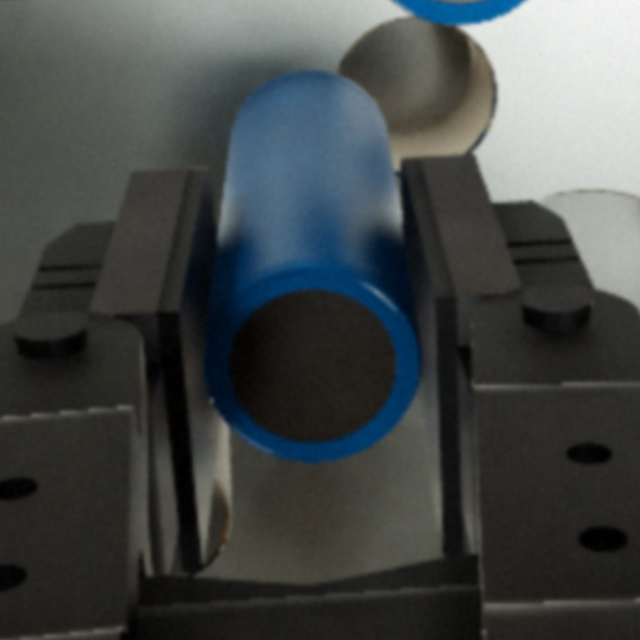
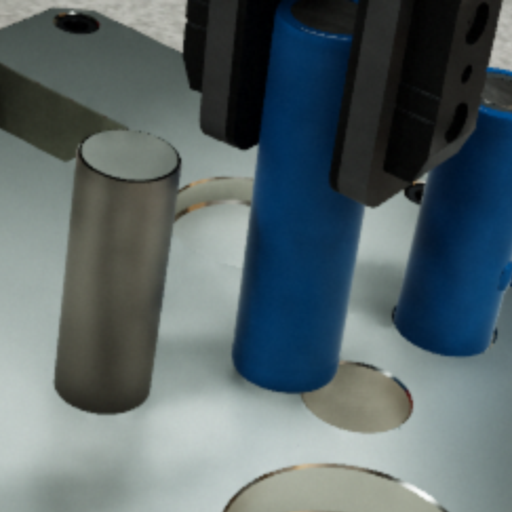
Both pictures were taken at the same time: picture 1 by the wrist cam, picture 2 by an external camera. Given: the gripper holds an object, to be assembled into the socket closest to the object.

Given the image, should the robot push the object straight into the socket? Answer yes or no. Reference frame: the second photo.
No. Swing the object's back end 2° to the right and 3° toward the viewer, pivoting on its leading end. Move the object 13.0 mm to the right and 2.0 mm toward the viewer. Then guide it straight in.
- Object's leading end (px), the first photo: (310, 143)
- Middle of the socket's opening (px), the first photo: (415, 97)
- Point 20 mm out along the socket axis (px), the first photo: (436, 151)
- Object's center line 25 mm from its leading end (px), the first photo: (310, 214)
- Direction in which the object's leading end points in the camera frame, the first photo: [-0.09, -0.37, 0.92]
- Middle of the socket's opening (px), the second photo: (356, 396)
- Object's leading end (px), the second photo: (284, 364)
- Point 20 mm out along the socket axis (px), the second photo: (378, 300)
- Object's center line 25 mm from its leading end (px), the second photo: (303, 236)
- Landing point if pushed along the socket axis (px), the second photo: (282, 373)
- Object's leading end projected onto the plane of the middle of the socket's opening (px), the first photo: (309, 138)
